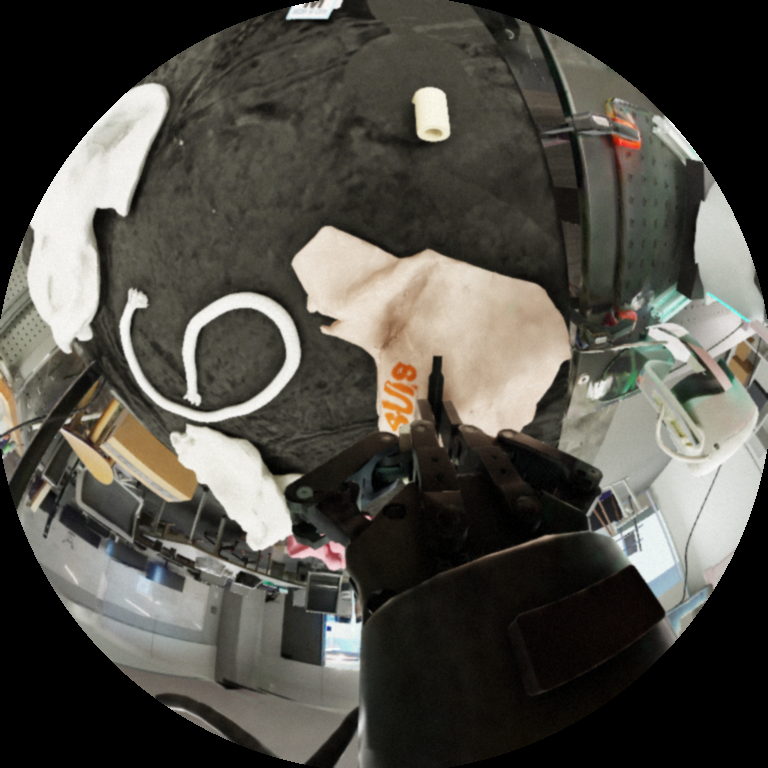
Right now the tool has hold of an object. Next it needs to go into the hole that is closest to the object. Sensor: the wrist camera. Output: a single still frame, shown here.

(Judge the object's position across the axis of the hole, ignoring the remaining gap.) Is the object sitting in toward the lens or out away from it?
out

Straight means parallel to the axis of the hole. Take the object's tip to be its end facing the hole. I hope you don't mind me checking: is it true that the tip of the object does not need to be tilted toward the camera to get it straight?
No
